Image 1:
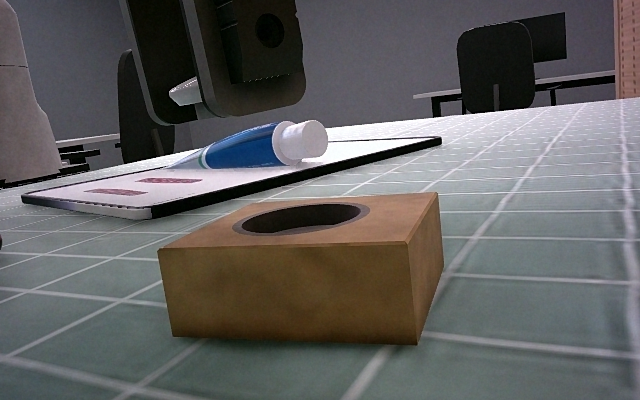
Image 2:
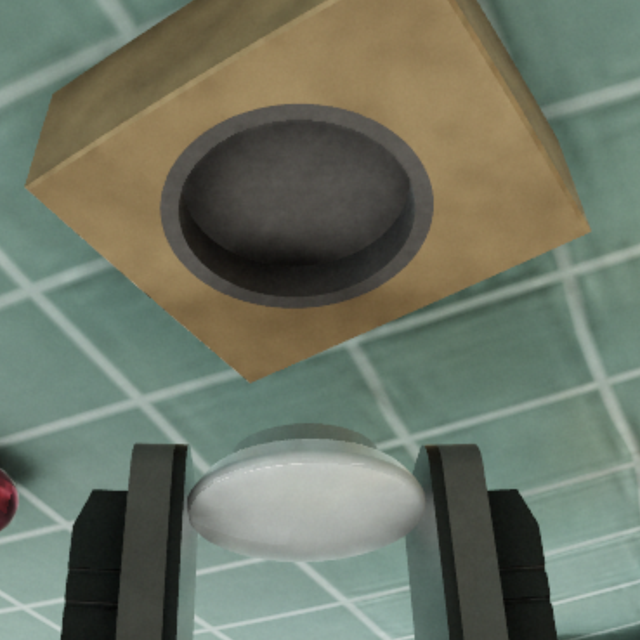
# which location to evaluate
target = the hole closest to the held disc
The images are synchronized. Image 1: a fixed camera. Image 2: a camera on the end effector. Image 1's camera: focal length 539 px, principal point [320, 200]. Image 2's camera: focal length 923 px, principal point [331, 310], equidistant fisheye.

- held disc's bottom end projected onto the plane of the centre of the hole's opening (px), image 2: [298, 290]
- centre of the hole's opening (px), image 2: [297, 216]

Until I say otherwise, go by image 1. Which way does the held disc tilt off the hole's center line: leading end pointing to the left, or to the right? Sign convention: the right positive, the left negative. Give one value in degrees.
4
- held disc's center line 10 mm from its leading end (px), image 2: [306, 533]
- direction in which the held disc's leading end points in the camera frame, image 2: [-0.04, -0.79, 0.61]
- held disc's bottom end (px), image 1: [237, 111]
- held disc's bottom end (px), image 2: [304, 461]

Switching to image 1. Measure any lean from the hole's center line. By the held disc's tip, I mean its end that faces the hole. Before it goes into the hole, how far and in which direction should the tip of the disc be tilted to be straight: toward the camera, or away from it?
2° toward the camera

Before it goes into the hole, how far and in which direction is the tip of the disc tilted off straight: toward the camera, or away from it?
2° away from the camera
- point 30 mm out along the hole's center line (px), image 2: [303, 392]
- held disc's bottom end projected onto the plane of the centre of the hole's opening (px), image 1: [254, 230]

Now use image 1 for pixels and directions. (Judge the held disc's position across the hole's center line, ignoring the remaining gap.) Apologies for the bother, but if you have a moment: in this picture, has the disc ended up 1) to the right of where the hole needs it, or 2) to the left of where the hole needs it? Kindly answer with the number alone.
2
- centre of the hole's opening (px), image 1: [301, 217]

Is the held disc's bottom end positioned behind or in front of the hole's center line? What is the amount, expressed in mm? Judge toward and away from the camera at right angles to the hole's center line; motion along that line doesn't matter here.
8 mm in front
